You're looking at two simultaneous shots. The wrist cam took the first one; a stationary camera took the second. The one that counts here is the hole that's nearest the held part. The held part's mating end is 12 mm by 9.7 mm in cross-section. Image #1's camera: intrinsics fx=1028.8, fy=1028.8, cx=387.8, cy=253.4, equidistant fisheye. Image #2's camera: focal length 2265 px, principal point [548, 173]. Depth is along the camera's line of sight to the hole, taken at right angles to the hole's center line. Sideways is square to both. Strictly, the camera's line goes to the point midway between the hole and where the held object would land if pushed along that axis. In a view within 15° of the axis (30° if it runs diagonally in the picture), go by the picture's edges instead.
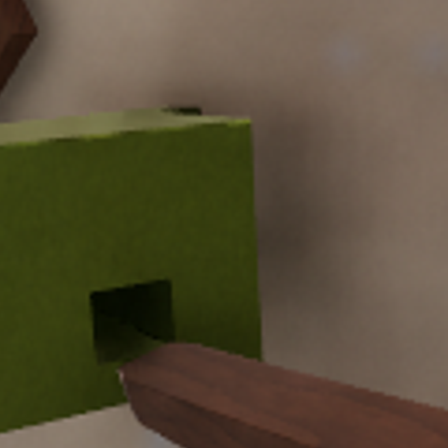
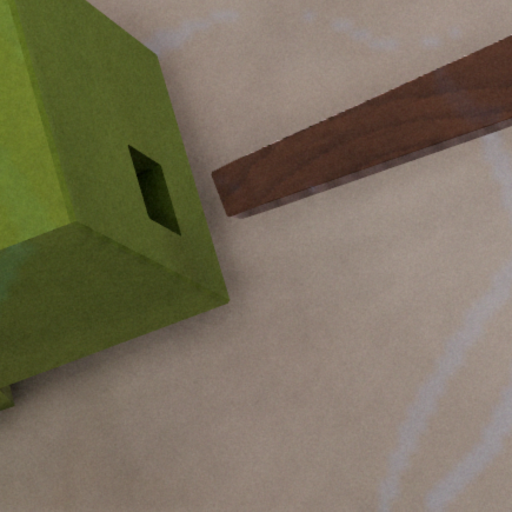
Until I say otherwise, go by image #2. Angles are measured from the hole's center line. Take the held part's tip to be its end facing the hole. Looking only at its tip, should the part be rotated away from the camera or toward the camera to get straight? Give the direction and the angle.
Away from the camera, 3°
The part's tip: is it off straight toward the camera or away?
Toward, by 3°.
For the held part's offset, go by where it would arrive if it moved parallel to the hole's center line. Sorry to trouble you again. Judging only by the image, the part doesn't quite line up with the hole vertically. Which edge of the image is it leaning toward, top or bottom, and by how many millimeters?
Bottom, 4 mm
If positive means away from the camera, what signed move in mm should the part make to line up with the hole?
+4 mm
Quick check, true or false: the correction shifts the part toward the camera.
False
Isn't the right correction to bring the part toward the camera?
No
